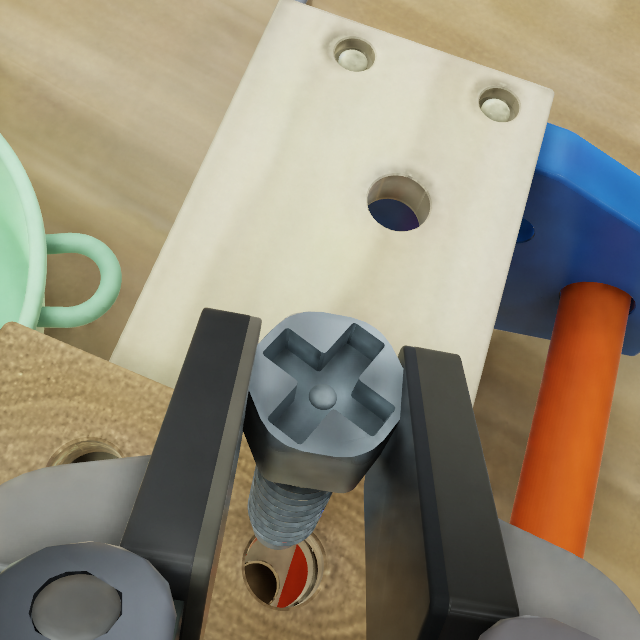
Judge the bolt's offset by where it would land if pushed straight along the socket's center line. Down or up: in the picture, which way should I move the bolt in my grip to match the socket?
down
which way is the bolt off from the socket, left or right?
left
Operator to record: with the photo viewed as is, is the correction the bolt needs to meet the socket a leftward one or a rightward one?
Rightward
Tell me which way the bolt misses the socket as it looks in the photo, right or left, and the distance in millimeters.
Left, 1.5 millimeters
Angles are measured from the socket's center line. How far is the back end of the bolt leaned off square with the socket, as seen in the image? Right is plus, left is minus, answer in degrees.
2°
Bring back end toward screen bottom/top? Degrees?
Toward screen bottom, 10°
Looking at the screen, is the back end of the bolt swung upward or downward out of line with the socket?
upward
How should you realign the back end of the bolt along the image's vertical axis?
Tilt it down
